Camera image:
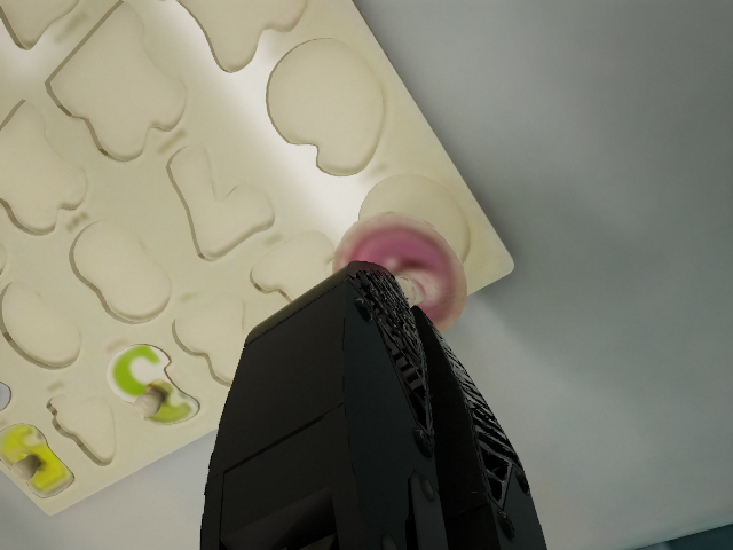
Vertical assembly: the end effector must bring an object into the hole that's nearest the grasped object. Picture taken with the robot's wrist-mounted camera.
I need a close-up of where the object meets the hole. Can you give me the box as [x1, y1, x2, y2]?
[290, 90, 560, 360]
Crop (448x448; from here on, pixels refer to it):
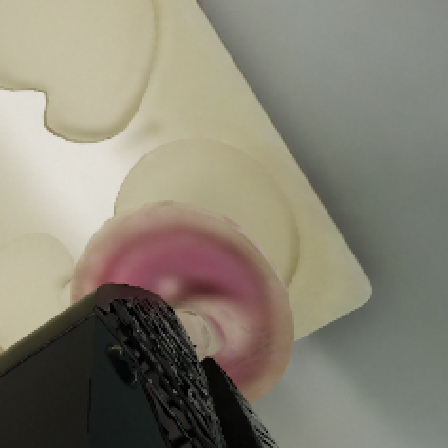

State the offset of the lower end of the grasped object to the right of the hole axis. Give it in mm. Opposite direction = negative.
-0.2

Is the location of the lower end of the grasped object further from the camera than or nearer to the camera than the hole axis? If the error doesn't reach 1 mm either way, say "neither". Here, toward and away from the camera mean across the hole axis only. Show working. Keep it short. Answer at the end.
Leading end at [185, 309], hole at [205, 237]
Gap along the axis ≈ 35.2 mm
Pushed straight in, it lands at [200, 252]
Its miss has a component of 15.6 px further from the camera
Scale that way ≈ 4.23 px/mm
Offset = 15.6 / 4.23 = 3.7 mm
So: Further

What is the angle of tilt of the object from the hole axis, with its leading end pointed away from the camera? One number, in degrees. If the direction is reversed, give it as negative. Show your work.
If it were straight, the object would be seen about 22° from end-on
It's seen about 27° from end-on
Its back end leans 27 - 22 = 5° further from the camera, so its leading end points nearer to the camera
So: -5
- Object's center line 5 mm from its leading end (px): [182, 321]
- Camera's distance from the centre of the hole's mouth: 19.0 cm
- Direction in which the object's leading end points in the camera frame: [0.15, -0.44, 0.89]
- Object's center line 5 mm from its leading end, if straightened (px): [182, 319]
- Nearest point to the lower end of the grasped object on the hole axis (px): [190, 291]
